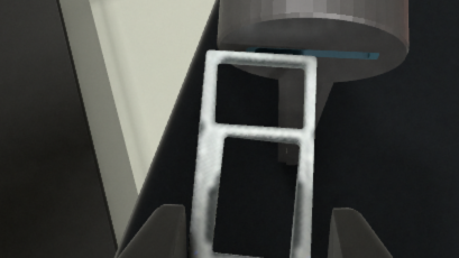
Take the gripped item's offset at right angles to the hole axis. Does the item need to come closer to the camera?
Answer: No.

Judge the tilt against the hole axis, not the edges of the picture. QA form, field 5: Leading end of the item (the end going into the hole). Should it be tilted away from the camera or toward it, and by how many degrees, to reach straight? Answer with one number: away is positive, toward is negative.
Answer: 2°

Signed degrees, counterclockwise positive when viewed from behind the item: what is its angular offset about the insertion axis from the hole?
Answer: -5

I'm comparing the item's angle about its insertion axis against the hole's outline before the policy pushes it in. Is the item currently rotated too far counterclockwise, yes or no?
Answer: No.

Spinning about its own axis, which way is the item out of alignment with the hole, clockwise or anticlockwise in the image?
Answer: It's out clockwise.

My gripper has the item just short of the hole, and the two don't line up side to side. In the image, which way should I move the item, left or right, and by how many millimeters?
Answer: Right, 6.9 mm

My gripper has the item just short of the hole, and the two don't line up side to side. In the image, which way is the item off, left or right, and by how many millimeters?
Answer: Left, 6.9 mm

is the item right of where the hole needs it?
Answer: no
